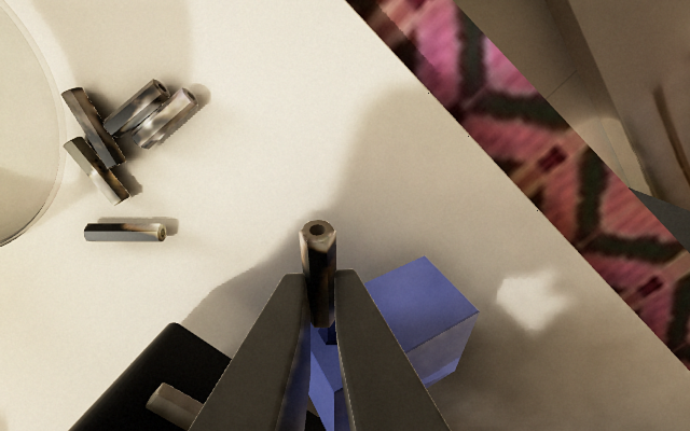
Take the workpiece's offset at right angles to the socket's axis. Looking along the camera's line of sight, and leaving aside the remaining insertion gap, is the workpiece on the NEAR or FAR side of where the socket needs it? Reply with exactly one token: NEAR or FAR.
NEAR

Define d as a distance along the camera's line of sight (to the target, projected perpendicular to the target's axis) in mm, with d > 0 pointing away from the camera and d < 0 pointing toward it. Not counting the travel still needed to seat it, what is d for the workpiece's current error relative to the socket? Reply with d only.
-2

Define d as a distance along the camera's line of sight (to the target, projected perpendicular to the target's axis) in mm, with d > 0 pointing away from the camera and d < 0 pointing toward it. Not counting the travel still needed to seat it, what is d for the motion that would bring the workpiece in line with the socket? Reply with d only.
2

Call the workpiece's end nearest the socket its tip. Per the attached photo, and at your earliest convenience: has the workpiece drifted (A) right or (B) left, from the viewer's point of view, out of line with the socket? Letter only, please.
B

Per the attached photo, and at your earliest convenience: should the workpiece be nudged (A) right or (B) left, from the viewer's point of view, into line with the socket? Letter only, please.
A
